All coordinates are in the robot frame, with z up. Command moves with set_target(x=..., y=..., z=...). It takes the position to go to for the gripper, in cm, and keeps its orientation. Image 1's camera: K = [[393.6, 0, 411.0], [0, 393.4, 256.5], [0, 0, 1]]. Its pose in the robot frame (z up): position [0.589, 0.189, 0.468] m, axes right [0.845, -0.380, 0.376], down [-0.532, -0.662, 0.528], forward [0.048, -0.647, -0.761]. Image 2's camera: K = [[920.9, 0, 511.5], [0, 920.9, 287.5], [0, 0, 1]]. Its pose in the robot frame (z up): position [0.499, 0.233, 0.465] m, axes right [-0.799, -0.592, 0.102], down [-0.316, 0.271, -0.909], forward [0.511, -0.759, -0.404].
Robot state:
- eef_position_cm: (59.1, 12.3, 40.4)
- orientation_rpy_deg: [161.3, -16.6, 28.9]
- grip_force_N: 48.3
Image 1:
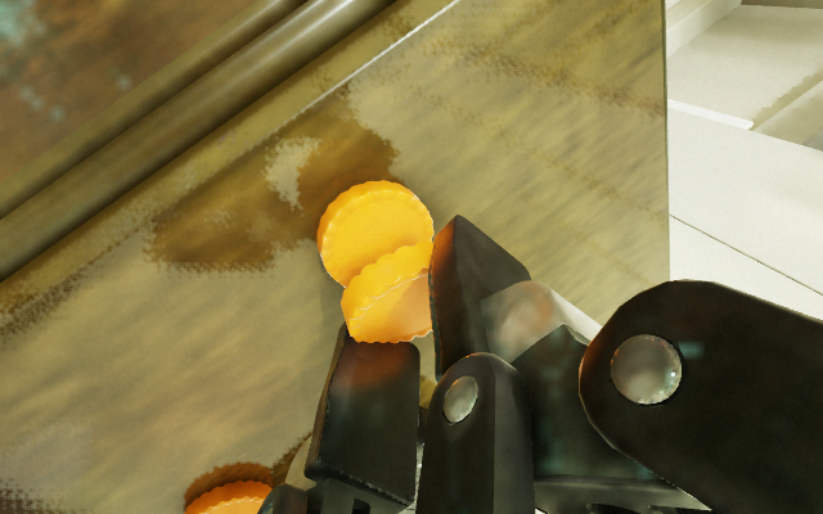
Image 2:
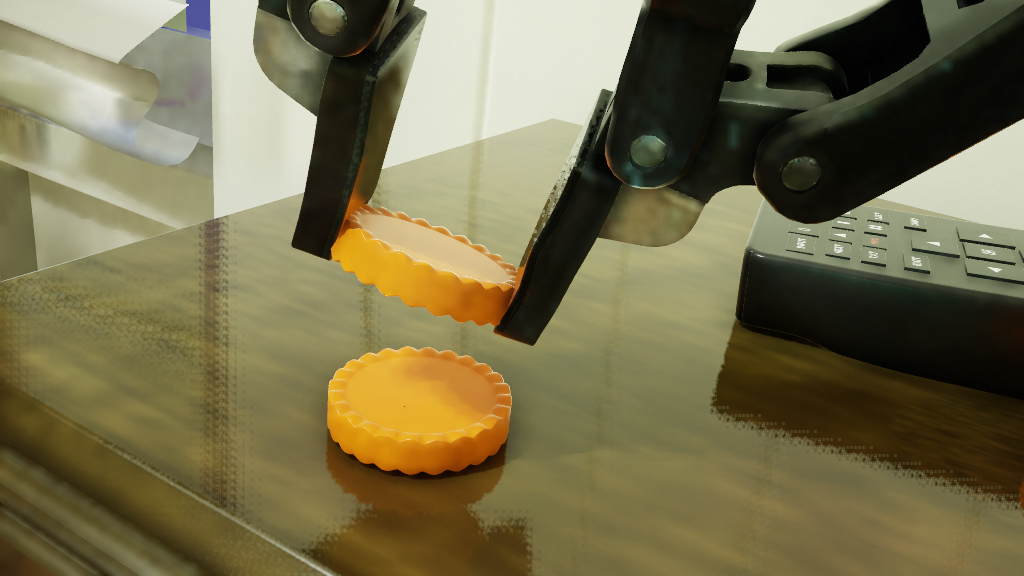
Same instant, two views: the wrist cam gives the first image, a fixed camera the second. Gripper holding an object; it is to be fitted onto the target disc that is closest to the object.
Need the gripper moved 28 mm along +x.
set_target(x=61.9, y=12.3, z=40.4)
